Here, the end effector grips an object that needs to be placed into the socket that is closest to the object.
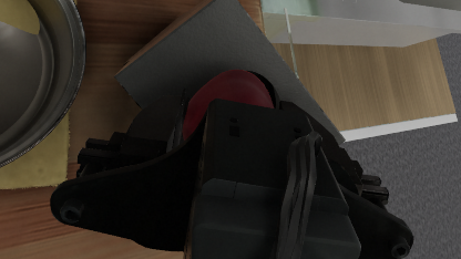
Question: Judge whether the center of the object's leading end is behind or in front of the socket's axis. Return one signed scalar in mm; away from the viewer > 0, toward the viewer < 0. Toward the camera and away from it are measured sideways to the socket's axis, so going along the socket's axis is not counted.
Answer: -3
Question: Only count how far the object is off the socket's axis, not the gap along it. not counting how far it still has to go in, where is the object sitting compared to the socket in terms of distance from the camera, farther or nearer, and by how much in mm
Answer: nearer, 3 mm
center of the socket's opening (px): (239, 118)
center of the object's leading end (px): (231, 115)
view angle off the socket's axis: 19°
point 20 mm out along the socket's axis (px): (242, 135)
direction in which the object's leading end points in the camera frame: [-0.08, -0.09, 0.99]
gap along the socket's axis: 2 mm
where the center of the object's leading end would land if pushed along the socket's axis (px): (231, 114)
